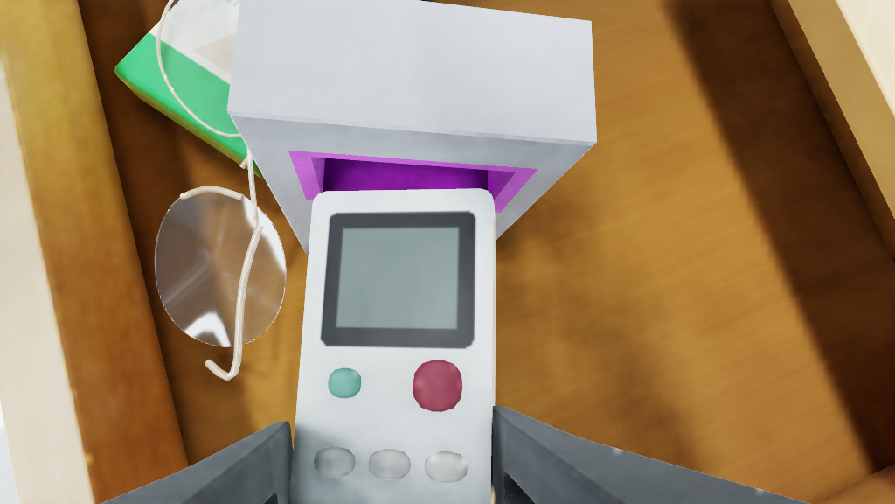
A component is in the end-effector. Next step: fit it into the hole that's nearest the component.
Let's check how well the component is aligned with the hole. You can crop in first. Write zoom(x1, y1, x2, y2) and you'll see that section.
zoom(200, 14, 690, 504)
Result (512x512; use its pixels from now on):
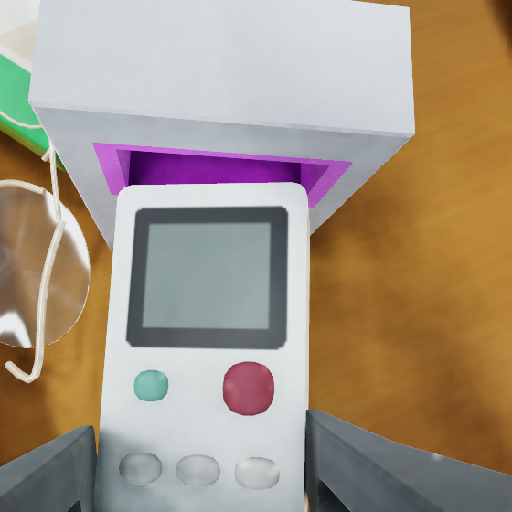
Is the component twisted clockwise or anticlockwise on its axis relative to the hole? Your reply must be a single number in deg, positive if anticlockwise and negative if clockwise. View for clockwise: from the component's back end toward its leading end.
+15
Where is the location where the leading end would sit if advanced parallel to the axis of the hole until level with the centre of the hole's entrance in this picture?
(221, 179)
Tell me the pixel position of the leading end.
(221, 201)
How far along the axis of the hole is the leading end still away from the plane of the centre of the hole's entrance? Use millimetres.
5.2 mm
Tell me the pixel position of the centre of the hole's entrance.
(220, 179)
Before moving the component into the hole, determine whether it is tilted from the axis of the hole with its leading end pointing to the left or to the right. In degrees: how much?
0°
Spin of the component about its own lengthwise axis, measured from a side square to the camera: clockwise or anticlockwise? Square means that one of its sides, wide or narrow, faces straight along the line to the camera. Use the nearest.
anticlockwise
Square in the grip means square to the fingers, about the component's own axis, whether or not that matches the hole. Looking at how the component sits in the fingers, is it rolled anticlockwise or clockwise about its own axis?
anticlockwise
